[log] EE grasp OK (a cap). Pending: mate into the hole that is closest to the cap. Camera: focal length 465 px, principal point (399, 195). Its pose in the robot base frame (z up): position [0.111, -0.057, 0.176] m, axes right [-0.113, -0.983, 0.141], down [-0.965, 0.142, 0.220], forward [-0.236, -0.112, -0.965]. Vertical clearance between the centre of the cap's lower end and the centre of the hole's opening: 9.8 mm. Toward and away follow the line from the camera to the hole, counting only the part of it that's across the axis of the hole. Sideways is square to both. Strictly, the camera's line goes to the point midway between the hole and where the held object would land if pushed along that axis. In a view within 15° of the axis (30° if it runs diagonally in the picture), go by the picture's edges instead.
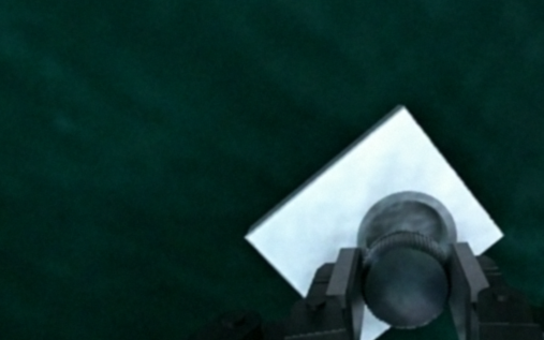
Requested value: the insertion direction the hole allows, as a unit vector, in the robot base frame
[0.00, 0.00, -1.00]

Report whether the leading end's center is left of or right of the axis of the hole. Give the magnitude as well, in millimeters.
5.2 mm left

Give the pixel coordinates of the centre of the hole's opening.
(407, 240)

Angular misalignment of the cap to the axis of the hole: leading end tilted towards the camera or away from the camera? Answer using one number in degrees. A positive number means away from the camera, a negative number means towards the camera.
4

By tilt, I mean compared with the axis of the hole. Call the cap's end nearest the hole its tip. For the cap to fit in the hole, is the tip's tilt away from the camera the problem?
Yes

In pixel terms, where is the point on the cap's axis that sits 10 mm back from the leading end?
(405, 280)

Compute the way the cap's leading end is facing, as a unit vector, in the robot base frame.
[-0.03, -0.12, -0.99]

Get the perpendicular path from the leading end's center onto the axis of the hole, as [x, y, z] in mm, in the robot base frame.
[7.0, -3.3, 0.0]

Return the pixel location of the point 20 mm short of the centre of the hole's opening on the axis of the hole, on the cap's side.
(417, 259)

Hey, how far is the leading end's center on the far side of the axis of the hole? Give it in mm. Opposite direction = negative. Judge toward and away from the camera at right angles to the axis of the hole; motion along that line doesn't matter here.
5.8

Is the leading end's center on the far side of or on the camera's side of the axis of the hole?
Far side

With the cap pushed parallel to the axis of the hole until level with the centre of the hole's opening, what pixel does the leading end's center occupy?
(400, 259)

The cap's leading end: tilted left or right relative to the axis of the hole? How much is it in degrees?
6° right

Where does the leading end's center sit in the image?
(404, 269)

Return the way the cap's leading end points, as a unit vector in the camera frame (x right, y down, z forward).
[-0.02, -0.20, 0.98]
